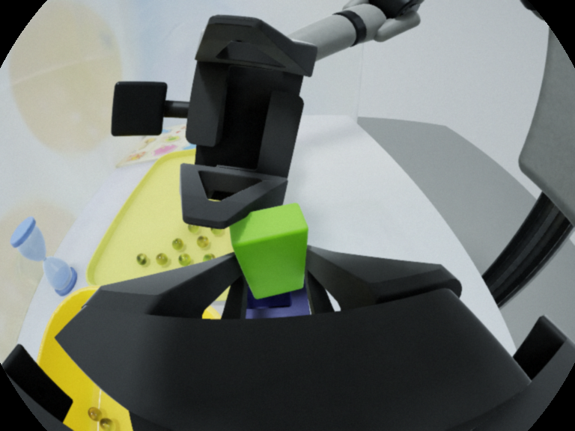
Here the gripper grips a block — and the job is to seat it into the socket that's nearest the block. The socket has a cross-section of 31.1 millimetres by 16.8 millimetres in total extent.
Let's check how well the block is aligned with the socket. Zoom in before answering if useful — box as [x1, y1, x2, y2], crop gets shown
[180, 170, 370, 360]
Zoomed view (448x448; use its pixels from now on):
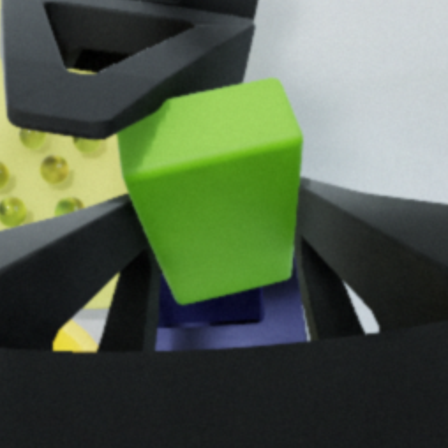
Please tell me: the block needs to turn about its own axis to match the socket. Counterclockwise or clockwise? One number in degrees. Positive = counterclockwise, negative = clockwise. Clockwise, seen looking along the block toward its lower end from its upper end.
-10
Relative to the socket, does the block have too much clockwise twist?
No.
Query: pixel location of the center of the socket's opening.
(203, 298)
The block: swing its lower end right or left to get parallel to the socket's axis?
Left
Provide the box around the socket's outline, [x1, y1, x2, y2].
[143, 267, 265, 328]
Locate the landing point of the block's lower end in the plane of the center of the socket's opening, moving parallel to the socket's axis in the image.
(230, 286)
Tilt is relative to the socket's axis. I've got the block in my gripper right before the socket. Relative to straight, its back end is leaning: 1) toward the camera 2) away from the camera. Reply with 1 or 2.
1
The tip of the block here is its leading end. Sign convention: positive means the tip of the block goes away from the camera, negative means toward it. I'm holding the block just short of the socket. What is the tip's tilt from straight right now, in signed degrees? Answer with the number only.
7
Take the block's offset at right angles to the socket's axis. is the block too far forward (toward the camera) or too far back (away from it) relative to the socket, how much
too far back, 2 mm
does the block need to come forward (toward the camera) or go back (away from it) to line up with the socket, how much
forward, 2 mm
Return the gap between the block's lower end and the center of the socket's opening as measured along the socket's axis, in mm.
10
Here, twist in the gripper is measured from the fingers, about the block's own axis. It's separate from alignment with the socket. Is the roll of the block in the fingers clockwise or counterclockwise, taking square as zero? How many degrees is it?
10° counterclockwise
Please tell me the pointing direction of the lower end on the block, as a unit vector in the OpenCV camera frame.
[0.02, 0.65, 0.76]
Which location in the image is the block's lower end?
(228, 268)
